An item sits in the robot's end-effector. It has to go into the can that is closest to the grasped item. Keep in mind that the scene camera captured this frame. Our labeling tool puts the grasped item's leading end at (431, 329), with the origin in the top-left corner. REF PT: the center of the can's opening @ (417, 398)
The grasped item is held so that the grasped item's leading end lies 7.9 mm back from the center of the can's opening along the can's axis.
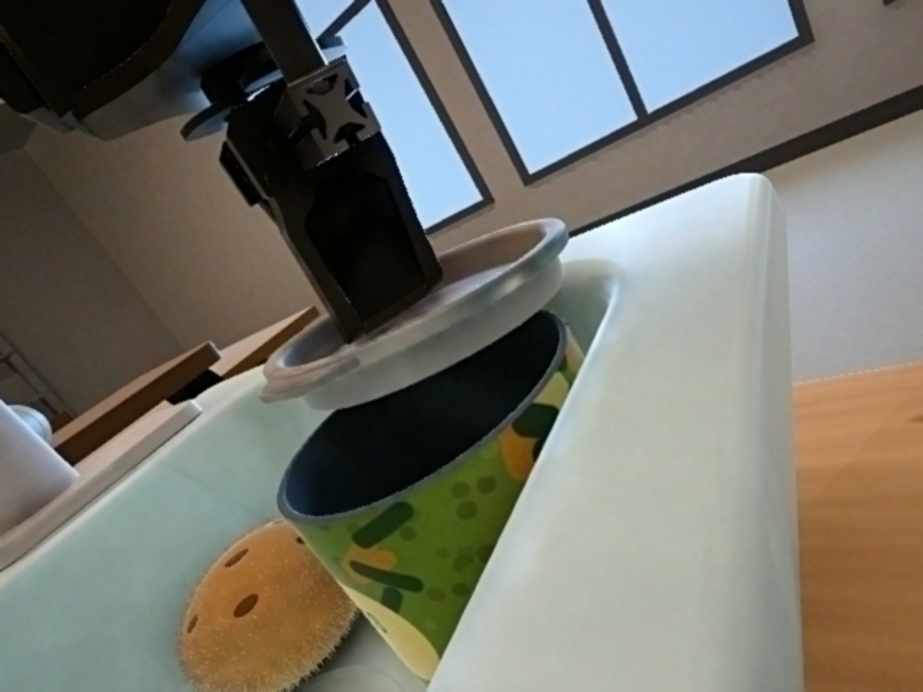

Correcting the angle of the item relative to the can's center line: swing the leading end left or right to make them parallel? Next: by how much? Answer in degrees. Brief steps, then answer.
Leading end at (431, 329)
10 mm back along its center line: (409, 286)
If it were straight, that would be at (405, 288)
The difference has a component of 4.5 px right
At about 4.98 px/mm, that's 4.5 / 4.98 = 0.9 mm
Its top leans asin(0.9 / 10) = 5° that way, so its leading end points left
Answer: 5° right
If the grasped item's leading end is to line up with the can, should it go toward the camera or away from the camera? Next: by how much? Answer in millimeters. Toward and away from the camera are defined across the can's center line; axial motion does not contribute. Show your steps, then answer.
Leading end at (431, 329), can at (417, 398)
Gap along the axis ≈ 7.9 mm
Pushed straight in, it lands at (450, 360)
Its miss has a component of 14.0 px away from the camera
Scale that way ≈ 1.59 px/mm
Offset = 14.0 / 1.59 = 8.8 mm
Answer: 8.8 mm toward
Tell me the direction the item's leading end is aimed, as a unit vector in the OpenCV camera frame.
[0.42, 0.86, 0.28]
